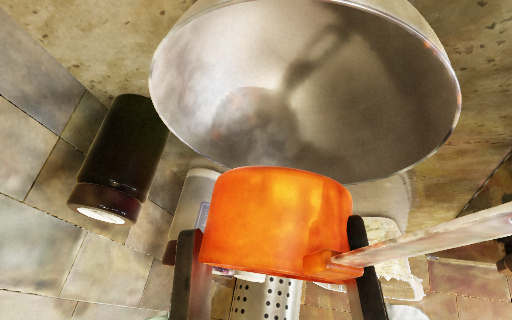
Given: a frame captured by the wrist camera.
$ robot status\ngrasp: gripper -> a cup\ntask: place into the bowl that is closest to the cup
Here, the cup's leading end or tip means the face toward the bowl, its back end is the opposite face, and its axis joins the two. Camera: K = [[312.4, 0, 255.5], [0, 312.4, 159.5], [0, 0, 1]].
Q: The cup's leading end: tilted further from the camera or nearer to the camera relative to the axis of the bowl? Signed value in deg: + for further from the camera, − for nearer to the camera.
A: -6

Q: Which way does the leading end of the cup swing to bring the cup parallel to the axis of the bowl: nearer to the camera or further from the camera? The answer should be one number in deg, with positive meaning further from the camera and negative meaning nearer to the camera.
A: 6

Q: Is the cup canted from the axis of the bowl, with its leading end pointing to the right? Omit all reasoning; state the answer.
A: no

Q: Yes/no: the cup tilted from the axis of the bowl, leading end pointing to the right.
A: no

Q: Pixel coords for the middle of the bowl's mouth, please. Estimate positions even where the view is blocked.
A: [291, 128]

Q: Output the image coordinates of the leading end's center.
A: [282, 187]

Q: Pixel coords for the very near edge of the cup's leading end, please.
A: [286, 164]

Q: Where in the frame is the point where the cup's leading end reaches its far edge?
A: [280, 202]

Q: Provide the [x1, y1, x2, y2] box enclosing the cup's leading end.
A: [219, 162, 349, 204]

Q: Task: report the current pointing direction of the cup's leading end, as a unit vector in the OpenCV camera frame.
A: [0.14, -0.92, 0.36]

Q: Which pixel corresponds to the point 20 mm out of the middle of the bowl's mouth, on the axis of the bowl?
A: [285, 169]

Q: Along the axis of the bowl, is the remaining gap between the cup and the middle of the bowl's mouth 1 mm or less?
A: no

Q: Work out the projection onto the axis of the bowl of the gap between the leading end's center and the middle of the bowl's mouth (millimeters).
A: 27.4 mm

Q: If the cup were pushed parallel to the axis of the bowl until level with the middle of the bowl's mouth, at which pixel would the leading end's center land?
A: [291, 128]

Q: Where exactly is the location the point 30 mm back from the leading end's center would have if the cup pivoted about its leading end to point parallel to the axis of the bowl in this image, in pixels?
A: [270, 266]

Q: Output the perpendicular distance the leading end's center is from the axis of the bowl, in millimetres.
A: 0.3 mm
